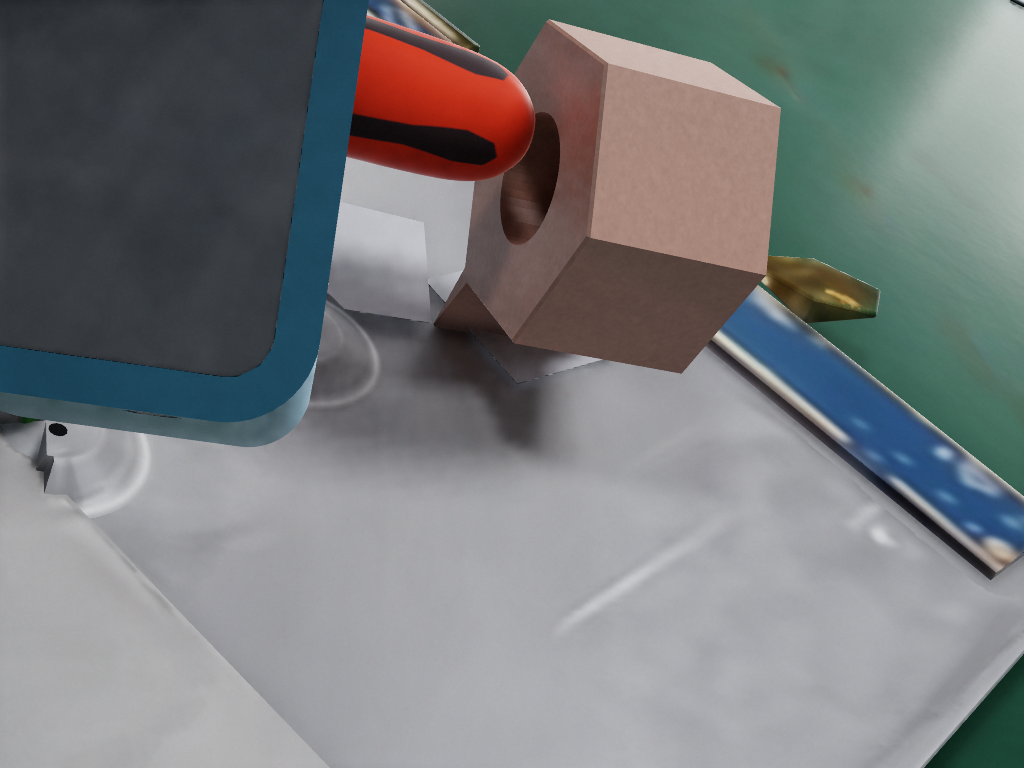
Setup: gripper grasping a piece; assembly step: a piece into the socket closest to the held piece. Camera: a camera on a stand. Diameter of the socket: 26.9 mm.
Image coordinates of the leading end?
(521, 133)

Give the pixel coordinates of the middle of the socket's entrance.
(529, 178)

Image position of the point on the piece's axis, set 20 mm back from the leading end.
(433, 108)

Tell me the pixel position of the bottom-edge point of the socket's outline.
(514, 244)

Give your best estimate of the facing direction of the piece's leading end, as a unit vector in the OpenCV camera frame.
[0.85, 0.17, 0.50]

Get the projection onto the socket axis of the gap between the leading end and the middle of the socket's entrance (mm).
4.2

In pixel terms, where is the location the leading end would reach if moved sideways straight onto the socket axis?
(510, 174)

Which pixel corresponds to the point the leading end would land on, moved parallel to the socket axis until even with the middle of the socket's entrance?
(540, 138)

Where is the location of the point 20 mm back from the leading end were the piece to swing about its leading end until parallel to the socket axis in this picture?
(428, 111)

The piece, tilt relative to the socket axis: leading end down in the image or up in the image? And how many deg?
2.1° down

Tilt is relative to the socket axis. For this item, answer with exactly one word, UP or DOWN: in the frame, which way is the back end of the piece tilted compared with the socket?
UP

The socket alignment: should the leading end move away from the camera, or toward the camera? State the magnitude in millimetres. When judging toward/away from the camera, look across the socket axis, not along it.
1.2 mm away
